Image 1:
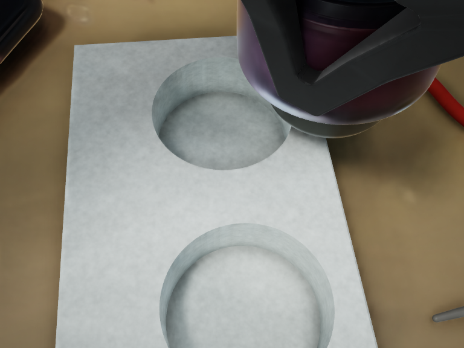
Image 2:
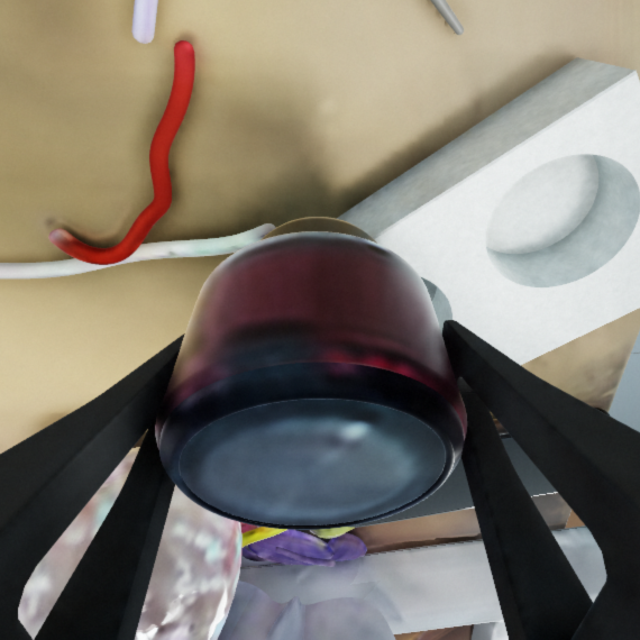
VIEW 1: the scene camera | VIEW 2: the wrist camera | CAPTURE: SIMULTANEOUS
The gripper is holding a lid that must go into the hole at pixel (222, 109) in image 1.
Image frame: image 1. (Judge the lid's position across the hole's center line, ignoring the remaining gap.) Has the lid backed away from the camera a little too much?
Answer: Yes
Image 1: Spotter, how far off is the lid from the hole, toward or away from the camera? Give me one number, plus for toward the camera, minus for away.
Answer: -14 mm
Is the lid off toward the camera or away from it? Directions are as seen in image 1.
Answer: away
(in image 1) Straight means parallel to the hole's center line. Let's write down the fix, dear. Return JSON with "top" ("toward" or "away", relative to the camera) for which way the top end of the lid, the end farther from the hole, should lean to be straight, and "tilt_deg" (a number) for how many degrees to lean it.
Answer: {"top": "toward", "tilt_deg": 2}
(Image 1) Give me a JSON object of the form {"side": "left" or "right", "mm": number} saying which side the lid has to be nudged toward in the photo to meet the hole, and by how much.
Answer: {"side": "left", "mm": 39}
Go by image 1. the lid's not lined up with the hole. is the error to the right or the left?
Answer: to the right
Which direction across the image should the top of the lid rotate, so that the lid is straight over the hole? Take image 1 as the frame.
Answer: Right
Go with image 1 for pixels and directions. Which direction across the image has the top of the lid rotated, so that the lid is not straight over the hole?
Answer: Left
